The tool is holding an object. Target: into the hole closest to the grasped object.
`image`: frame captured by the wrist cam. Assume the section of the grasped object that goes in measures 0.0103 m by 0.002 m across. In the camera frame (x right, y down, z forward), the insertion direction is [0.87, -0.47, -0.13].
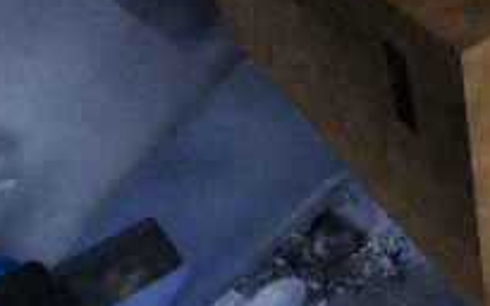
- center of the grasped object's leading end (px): [170, 239]
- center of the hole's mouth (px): [401, 90]
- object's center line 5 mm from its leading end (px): [135, 258]
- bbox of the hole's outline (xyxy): [381, 38, 419, 139]
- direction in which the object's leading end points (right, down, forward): [0.86, -0.50, -0.14]
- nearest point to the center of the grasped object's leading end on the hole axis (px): [155, 216]
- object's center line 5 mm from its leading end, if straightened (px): [134, 257]
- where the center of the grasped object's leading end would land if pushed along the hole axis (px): [405, 120]
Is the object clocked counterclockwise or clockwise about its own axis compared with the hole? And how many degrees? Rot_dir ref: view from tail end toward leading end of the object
counterclockwise, 1°
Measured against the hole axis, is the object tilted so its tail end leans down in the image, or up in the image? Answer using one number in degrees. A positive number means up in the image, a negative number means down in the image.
-2
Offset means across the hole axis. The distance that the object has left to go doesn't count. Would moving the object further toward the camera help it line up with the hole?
Yes
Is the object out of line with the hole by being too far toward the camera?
No
